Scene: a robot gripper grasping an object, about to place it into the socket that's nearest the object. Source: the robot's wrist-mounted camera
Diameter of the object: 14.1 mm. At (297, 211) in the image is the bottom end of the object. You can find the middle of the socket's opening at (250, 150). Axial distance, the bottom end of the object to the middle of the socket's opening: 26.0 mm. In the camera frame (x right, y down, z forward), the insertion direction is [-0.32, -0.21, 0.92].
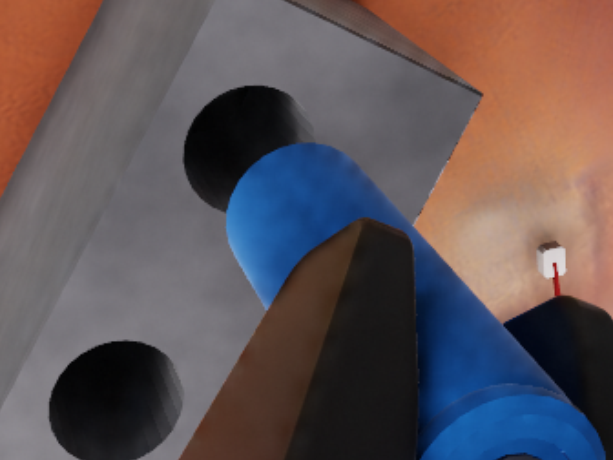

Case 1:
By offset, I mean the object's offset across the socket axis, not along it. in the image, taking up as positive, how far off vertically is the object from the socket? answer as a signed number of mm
+2.9 mm
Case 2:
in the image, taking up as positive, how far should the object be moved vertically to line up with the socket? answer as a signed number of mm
-2.9 mm
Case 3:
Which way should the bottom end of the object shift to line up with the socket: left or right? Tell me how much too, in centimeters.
0.18 cm right
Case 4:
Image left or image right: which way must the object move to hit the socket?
Image right
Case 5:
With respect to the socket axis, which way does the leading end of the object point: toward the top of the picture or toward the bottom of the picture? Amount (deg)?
1° up
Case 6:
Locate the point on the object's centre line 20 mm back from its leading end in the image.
(364, 302)
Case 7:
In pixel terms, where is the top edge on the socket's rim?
(248, 85)
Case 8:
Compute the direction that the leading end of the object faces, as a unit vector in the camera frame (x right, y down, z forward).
[-0.33, -0.23, 0.92]
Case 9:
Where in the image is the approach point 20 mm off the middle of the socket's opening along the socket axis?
(299, 215)
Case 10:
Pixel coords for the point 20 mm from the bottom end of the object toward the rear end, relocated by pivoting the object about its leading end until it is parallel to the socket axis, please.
(363, 298)
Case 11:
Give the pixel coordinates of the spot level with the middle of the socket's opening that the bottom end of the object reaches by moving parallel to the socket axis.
(233, 127)
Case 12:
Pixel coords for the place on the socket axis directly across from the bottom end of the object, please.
(316, 237)
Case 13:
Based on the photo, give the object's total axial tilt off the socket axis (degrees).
1
